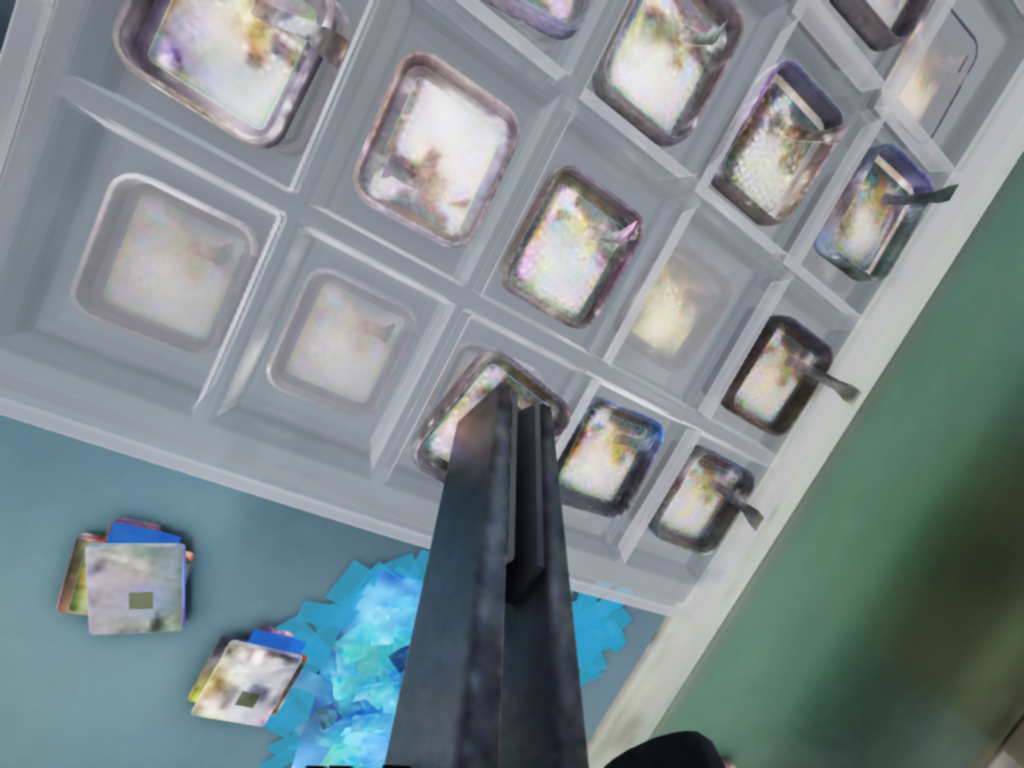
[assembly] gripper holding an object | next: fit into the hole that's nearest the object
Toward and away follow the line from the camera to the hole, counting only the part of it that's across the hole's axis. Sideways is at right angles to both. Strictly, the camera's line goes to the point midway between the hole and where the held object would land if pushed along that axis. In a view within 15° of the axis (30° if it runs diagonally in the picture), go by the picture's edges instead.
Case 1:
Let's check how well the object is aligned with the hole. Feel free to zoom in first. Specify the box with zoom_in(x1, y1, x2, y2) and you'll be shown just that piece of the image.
zoom_in(250, 140, 730, 620)
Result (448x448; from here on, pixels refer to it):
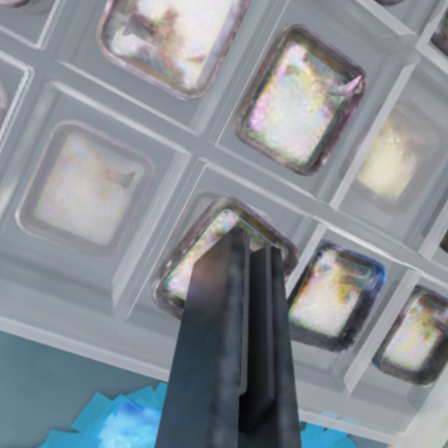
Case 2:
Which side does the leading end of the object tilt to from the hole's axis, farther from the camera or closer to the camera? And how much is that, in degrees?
closer, 6°
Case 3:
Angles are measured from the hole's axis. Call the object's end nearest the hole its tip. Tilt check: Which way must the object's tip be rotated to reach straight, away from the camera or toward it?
The tip must be rotated 6° away from the camera.
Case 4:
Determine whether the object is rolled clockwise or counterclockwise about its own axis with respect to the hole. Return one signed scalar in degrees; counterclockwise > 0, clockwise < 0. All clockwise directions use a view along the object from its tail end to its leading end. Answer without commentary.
-11
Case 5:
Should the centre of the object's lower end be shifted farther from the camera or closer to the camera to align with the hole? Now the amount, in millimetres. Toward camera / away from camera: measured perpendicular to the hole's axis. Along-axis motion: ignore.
farther, 3.0 mm
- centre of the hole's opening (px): (225, 268)
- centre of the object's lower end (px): (222, 265)
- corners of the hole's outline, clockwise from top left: (208, 158), (320, 219), (240, 361), (125, 320)
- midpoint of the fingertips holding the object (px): (236, 258)
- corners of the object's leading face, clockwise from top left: (222, 185), (297, 245), (222, 333), (140, 286)
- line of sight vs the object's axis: 29°
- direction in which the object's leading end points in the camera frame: [-0.30, -0.33, 0.90]
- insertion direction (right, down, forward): [-0.25, -0.25, 0.94]
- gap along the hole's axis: 3.0 mm
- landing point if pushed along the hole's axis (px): (221, 262)
